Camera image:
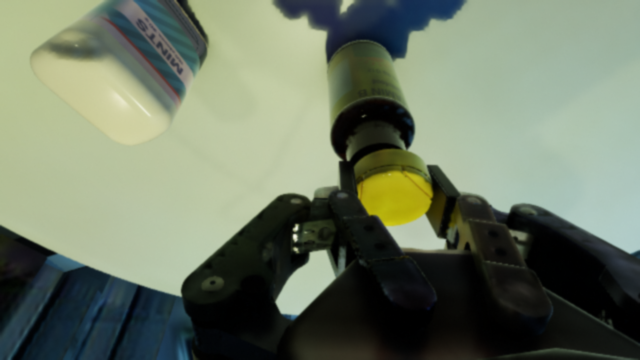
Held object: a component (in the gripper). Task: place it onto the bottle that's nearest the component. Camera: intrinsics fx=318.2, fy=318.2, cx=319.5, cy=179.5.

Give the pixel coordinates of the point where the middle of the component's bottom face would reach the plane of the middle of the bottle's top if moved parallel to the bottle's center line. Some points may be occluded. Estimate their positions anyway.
[386, 168]
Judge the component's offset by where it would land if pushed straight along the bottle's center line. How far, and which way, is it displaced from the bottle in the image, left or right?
4.0 mm right
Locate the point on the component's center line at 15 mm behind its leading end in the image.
[391, 200]
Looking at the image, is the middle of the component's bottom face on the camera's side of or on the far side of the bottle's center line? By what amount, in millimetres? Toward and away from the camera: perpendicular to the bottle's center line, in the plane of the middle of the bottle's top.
Far side, 2.6 mm
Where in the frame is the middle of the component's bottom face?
[388, 177]
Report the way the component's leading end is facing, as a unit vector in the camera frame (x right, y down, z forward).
[0.05, -0.72, 0.69]
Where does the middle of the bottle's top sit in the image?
[378, 166]
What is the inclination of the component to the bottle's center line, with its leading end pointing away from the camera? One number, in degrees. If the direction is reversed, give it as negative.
1
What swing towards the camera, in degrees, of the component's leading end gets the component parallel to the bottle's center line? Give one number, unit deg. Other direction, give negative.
1
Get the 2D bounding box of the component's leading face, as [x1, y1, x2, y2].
[350, 148, 427, 202]
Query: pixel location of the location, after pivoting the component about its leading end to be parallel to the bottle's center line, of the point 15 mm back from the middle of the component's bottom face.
[393, 200]
